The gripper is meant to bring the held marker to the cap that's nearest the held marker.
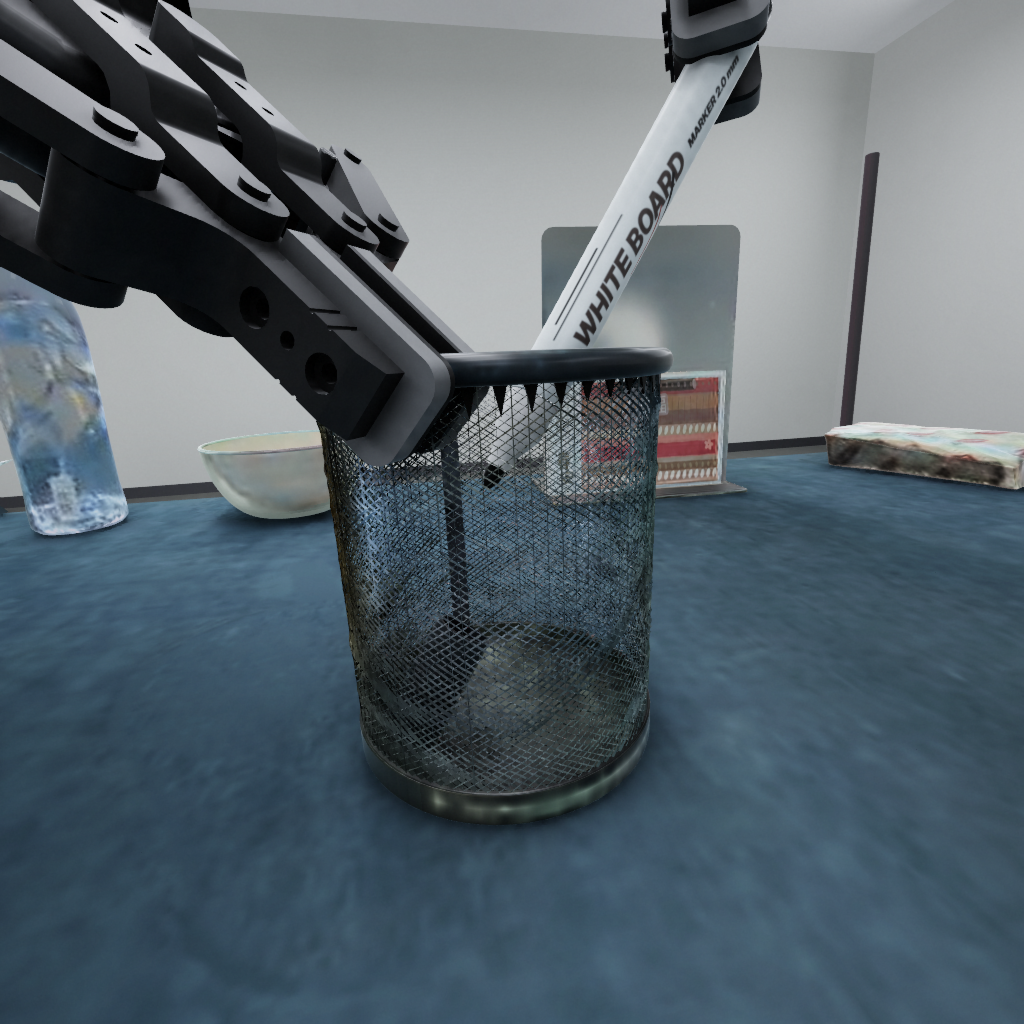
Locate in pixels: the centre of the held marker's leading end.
x=486, y=488
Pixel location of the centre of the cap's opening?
x=464, y=629
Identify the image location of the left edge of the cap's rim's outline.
x=442, y=617
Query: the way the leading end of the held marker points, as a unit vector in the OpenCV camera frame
[-0.48, 0.88, -0.02]
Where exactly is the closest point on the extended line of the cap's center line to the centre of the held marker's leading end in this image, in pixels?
x=528, y=511
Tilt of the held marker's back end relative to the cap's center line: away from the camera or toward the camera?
Away
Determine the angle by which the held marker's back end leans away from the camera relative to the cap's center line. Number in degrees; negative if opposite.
+2
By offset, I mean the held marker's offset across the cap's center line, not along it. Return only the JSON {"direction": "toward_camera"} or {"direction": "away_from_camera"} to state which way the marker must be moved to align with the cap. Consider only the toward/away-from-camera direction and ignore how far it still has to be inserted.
{"direction": "toward_camera"}
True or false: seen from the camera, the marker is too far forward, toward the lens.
False
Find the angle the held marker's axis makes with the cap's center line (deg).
2°
